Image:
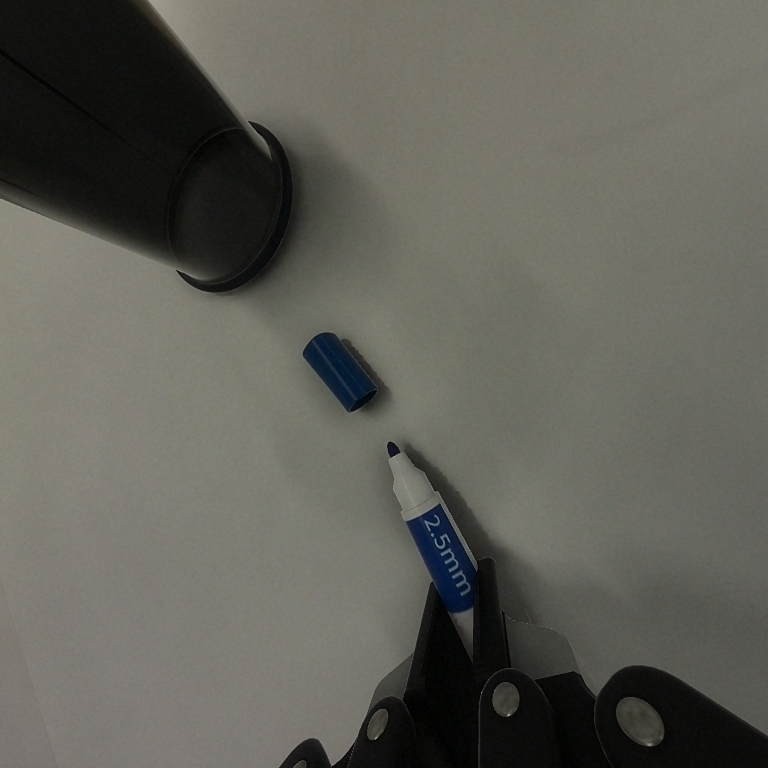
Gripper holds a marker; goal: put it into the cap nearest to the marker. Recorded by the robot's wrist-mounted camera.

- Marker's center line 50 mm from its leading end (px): [459, 579]
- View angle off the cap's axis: 78°
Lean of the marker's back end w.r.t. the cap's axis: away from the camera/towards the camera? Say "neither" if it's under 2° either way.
Towards
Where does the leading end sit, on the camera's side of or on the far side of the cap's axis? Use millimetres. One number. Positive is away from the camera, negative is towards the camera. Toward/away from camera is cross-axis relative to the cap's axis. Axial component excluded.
-0.5
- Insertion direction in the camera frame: [-0.63, -0.75, 0.21]
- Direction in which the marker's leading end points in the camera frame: [-0.45, -0.83, 0.34]
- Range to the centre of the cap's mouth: 10.3 cm
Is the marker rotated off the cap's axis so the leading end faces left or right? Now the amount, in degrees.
Right, 11°
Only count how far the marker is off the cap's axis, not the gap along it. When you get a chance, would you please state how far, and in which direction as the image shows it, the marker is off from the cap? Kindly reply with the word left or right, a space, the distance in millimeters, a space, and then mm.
left 2.3 mm
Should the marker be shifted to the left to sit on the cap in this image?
No
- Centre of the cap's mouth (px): [363, 400]
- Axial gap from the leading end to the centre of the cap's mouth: 19.5 mm
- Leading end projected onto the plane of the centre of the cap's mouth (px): [359, 404]
